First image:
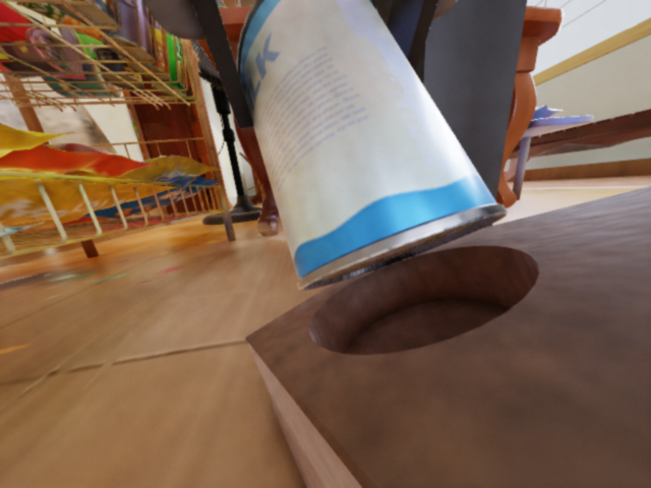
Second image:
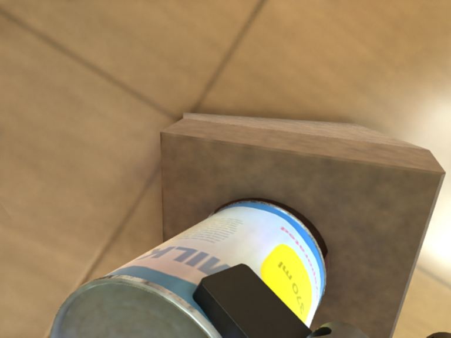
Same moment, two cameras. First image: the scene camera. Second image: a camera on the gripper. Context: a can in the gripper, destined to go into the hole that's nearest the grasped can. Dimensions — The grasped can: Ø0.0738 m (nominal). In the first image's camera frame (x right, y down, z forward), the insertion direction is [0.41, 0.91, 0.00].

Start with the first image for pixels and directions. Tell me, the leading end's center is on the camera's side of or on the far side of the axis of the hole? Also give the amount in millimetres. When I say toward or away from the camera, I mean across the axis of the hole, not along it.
1.0 mm to the far side
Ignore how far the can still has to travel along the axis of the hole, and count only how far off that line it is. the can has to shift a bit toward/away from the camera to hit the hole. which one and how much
toward, 1.0 mm
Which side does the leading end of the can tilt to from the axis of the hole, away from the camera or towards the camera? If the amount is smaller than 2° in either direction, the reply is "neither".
Towards
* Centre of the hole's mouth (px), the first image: (398, 285)
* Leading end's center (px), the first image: (389, 260)
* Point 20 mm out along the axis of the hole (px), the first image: (377, 239)
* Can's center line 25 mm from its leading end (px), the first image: (366, 206)
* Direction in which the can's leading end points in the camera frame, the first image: [0.32, 0.92, -0.25]
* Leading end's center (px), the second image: (256, 266)
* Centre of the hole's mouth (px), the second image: (260, 257)
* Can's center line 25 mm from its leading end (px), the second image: (239, 286)
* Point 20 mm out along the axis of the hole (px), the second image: (252, 279)
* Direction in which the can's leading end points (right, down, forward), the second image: [0.42, -0.14, 0.90]
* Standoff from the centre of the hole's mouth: 10.1 mm
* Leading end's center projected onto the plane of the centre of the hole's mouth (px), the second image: (260, 255)
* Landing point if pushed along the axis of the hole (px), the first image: (400, 284)
